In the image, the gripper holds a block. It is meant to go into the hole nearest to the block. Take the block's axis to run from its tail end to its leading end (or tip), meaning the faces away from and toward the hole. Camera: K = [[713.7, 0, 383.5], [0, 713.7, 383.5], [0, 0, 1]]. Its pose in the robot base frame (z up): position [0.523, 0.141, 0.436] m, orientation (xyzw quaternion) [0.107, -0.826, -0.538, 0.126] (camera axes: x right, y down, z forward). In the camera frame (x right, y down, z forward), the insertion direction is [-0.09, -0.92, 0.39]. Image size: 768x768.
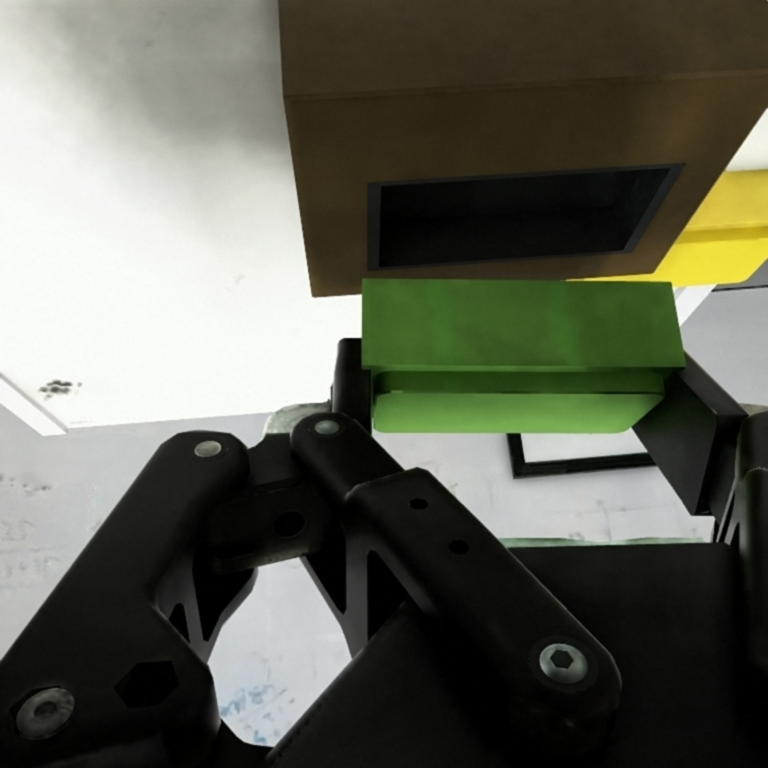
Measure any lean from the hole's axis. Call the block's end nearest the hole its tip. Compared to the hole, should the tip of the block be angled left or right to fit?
Left.
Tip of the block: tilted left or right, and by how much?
Right by 5.1°
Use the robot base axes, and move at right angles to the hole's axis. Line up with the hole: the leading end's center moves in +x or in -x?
-x
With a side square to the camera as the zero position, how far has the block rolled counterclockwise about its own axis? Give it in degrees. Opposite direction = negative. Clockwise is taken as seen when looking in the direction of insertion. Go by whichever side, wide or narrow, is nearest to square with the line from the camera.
-12.7
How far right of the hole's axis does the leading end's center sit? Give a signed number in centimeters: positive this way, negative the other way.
-0.63
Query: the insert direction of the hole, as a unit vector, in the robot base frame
[0.00, 0.00, -1.00]
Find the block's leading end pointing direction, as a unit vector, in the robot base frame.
[-0.07, -0.05, -1.00]
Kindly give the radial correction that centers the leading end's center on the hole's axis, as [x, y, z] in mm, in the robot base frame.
[-6.4, -1.7, 0.0]
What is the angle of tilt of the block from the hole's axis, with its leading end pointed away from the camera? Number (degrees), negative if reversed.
-0.2
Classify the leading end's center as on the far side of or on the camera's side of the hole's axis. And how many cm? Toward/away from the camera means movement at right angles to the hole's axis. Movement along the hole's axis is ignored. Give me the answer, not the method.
0.21 cm to the camera's side
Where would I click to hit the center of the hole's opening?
[513, 221]
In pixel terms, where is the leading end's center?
[503, 315]
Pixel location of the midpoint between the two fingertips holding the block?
[498, 365]
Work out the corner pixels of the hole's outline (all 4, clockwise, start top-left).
[381, 186], [671, 167], [622, 250], [378, 267]
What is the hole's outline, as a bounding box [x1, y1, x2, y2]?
[378, 167, 671, 267]
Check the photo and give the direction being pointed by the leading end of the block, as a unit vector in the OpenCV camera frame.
[-0.01, -0.93, 0.37]
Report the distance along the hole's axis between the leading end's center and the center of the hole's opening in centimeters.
2.53 cm
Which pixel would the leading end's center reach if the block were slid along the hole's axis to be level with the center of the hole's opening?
[486, 222]
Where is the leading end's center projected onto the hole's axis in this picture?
[532, 313]
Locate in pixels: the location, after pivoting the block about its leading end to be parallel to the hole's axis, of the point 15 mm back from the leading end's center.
[514, 375]
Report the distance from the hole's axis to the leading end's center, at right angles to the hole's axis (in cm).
0.67
